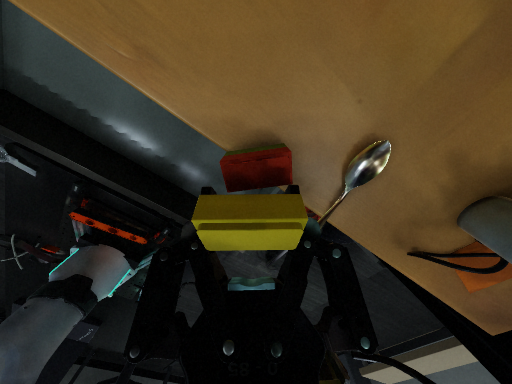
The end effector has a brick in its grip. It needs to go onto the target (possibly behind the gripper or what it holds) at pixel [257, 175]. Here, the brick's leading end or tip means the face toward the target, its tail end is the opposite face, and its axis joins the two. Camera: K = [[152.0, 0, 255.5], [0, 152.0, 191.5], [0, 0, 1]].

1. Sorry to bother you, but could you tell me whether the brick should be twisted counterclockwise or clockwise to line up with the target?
Counterclockwise
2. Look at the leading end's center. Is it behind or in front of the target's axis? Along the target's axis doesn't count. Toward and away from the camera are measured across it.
behind
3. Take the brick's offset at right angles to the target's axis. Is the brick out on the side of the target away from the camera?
Yes
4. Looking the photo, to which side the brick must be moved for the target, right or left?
Right
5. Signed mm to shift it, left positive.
-4.5 mm
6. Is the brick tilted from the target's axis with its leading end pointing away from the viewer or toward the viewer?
toward
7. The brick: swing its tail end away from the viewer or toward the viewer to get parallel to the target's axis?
toward
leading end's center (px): (251, 209)
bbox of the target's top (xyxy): [221, 155, 291, 192]
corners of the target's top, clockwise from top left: (221, 165), (289, 155), (291, 184), (228, 192)
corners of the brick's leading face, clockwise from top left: (199, 194), (301, 193), (292, 221), (210, 221)
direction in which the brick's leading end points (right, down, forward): [-0.01, -0.73, 0.69]
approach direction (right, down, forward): [0.00, -0.46, 0.89]
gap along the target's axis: 37.6 mm
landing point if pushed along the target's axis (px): (252, 186)
